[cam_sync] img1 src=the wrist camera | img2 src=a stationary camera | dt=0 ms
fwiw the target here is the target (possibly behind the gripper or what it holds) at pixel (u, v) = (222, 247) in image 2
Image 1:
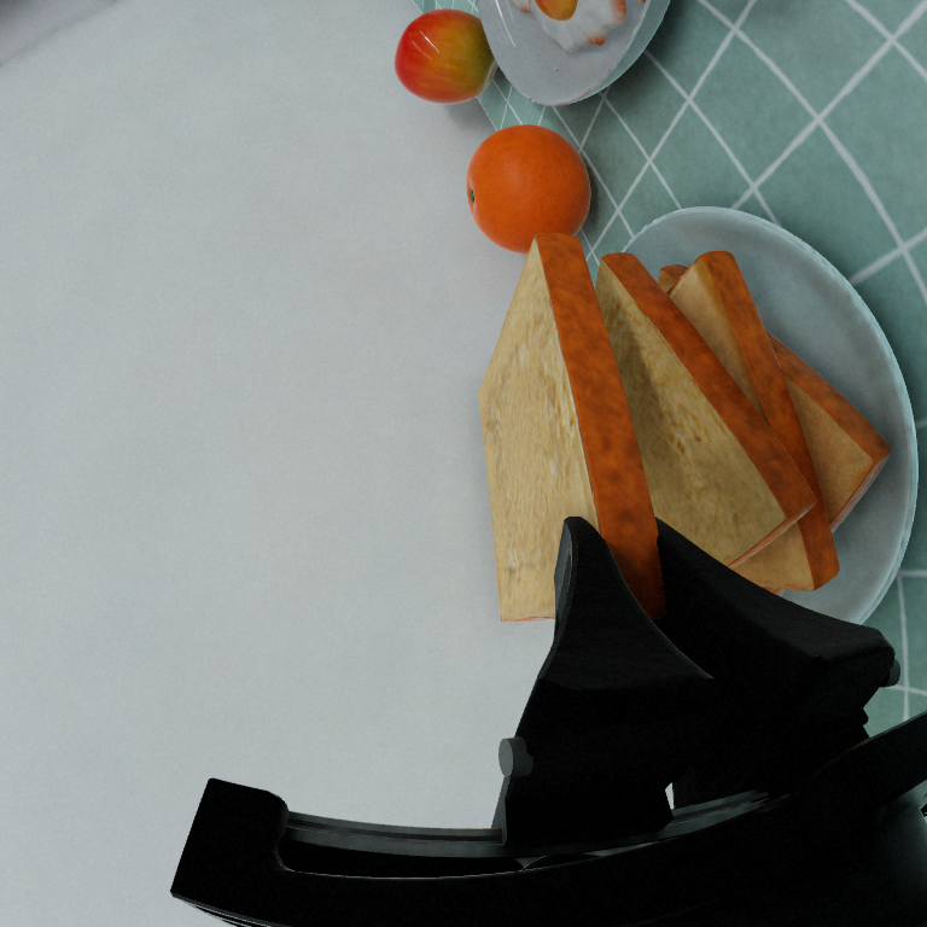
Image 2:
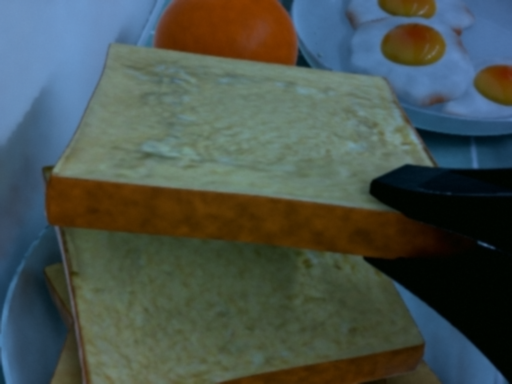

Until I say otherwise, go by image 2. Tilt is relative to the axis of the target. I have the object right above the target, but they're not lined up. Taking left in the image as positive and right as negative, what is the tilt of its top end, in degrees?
-3°
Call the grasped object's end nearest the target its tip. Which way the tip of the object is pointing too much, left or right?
It points too much to the left.
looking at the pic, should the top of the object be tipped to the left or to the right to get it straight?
left
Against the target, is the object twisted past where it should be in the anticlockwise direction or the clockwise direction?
clockwise
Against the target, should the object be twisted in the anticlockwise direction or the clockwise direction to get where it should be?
anticlockwise
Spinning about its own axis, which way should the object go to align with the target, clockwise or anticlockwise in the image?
It should go anticlockwise.
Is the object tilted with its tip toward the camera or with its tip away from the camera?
It's tilted 14° with its tip toward the camera.
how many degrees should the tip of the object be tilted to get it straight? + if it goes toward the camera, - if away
-14°
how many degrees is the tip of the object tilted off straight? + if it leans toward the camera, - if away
+14°
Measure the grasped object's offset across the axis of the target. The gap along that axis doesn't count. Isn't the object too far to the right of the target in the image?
Yes
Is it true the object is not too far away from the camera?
No
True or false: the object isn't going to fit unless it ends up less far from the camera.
True
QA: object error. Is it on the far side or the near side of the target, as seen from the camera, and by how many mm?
Far side, 9.3 mm
